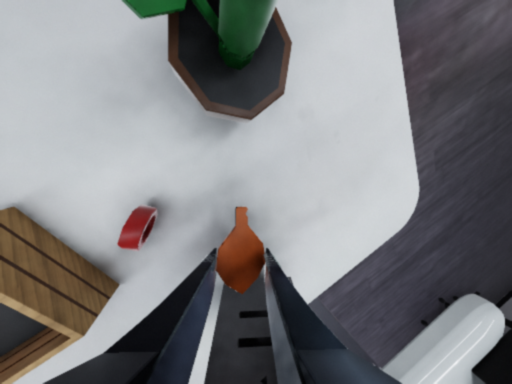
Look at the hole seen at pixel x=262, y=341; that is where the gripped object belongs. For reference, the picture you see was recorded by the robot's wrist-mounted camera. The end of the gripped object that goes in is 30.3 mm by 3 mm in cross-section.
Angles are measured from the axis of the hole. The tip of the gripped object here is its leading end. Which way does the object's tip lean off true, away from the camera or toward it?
Toward
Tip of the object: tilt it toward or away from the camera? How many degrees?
Away, 14°
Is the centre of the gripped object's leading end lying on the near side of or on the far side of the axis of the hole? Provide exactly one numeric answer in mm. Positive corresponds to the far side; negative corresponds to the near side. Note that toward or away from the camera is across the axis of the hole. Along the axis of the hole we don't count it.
+11.0
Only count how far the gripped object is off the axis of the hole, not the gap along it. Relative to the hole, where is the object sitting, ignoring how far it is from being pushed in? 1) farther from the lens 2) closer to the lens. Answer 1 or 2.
1
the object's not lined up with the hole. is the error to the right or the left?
to the left
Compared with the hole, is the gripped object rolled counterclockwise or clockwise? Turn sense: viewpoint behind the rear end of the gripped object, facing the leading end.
Counterclockwise
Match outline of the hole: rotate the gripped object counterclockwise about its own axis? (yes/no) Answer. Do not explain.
No
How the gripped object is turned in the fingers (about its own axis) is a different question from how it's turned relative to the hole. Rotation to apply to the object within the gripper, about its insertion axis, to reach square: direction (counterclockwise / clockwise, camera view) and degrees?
clockwise, 18°
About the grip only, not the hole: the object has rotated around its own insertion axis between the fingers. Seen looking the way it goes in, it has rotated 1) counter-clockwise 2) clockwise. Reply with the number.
1
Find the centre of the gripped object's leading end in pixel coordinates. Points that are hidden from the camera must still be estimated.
(241, 293)
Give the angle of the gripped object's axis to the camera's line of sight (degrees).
55°
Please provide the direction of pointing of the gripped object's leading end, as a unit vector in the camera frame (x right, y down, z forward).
[0.01, 1.00, 0.02]
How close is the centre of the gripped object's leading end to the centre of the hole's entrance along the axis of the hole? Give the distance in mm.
28.3 mm
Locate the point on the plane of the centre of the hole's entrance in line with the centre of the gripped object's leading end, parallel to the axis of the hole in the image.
(243, 323)
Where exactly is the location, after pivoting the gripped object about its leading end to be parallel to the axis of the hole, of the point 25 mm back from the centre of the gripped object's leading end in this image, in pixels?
(240, 261)
